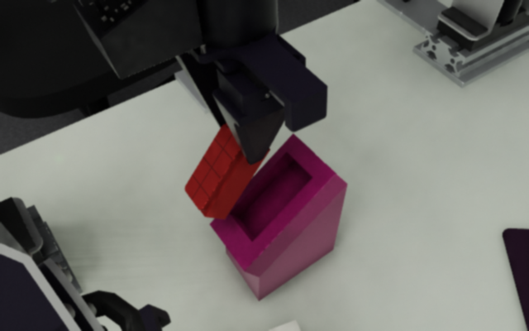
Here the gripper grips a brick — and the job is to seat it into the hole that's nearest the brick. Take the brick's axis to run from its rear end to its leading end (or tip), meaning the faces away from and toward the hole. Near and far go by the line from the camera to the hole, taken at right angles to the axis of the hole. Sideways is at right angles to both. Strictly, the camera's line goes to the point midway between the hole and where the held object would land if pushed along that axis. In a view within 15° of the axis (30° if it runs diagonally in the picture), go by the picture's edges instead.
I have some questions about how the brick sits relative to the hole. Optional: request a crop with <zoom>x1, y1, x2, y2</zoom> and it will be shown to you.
<zoom>170, 90, 350, 270</zoom>
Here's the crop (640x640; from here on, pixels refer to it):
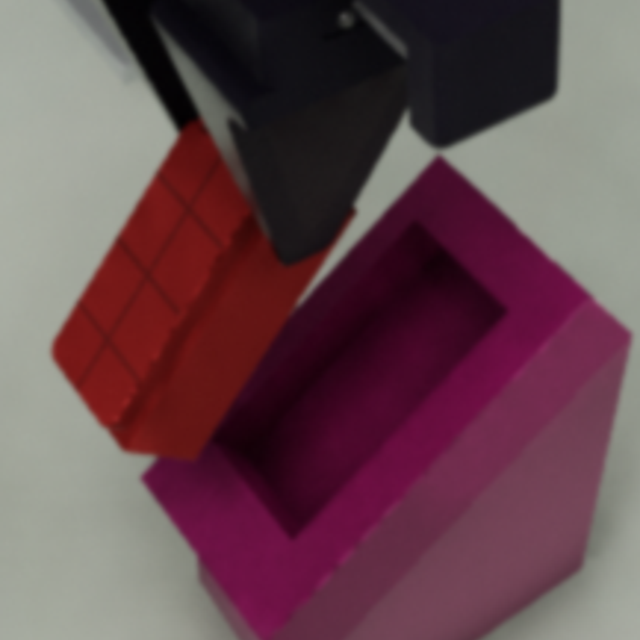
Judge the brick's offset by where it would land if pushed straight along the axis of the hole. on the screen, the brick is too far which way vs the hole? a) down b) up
b
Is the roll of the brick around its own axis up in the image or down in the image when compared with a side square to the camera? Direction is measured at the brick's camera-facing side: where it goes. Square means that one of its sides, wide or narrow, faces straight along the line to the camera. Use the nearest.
Down
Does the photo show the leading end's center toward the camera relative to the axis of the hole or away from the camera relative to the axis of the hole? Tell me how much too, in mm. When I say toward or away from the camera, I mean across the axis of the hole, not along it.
Away, 14.5 mm
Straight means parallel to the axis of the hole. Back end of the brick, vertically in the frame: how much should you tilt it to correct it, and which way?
15°, up
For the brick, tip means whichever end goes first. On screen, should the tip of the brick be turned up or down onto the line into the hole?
down
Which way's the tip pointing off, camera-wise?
Toward the camera.
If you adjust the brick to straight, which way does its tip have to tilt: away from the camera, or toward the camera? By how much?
Away from the camera, 3 degrees
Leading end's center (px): (233, 292)
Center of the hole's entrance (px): (354, 377)
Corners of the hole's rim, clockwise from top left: (415, 219), (508, 310), (292, 541), (211, 439)
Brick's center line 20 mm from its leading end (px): (162, 277)
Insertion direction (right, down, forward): [0.50, 0.37, 0.78]
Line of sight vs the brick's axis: 46°
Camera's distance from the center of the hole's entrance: 40.6 cm
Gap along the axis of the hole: 31.0 mm
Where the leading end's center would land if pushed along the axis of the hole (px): (312, 343)
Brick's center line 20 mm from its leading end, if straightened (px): (178, 256)
